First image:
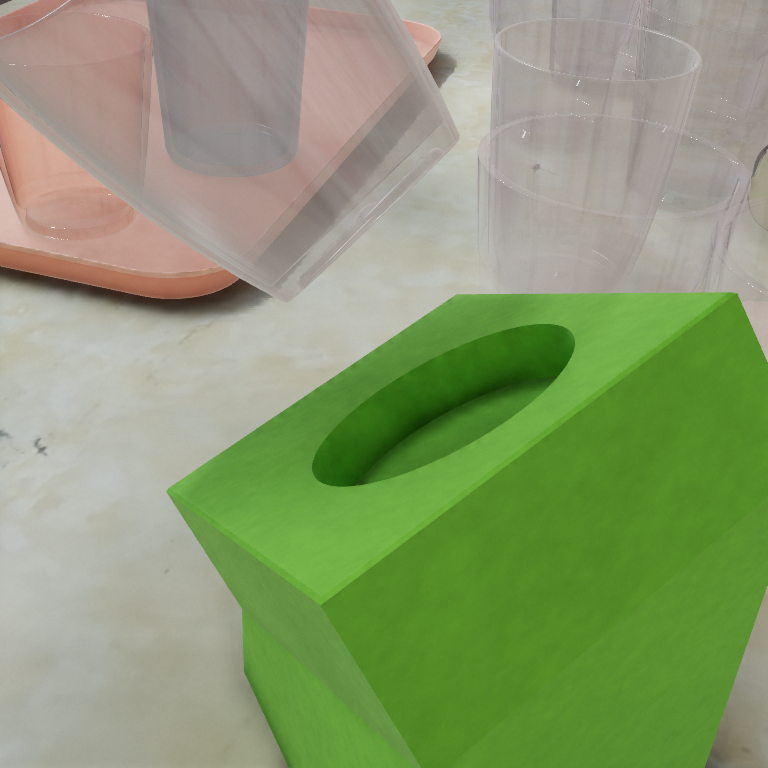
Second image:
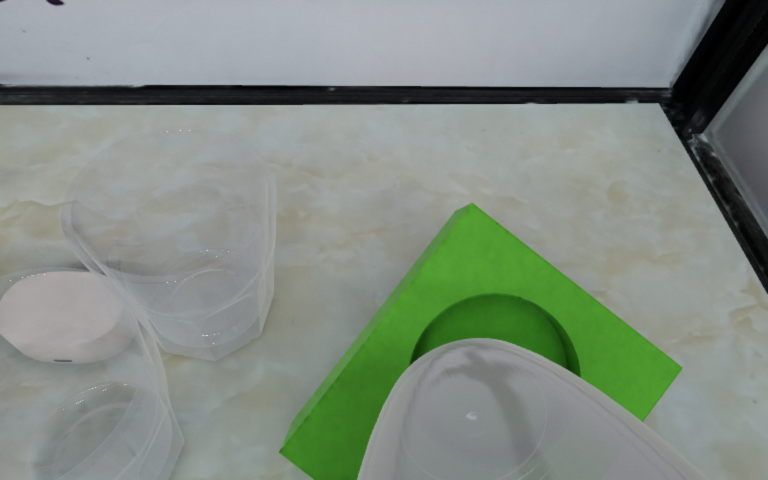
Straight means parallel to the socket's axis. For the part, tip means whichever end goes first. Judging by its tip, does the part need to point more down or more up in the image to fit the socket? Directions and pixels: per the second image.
down
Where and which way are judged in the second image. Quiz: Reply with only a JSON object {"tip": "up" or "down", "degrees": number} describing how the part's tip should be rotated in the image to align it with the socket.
{"tip": "down", "degrees": 16.5}
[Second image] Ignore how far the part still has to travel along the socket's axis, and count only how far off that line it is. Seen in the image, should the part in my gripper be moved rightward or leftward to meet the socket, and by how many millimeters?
Rightward, 14.1 mm
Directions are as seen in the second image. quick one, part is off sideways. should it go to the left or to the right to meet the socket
to the right
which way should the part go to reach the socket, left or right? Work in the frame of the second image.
right
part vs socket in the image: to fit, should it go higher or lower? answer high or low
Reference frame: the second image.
high
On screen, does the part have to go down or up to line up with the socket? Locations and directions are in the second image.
Up
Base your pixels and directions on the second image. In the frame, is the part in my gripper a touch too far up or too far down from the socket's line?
down
